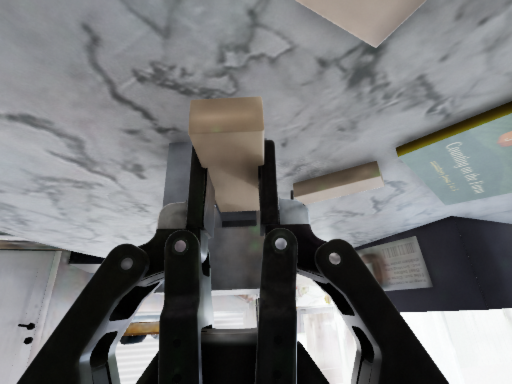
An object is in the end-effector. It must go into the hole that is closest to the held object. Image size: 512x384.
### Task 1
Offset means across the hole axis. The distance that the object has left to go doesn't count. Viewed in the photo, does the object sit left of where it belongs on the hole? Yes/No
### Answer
No
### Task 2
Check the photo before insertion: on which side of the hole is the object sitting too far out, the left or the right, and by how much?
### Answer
The right, 6.0 mm
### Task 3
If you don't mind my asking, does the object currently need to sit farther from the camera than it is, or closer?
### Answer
closer
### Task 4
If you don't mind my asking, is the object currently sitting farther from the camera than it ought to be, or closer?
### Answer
farther
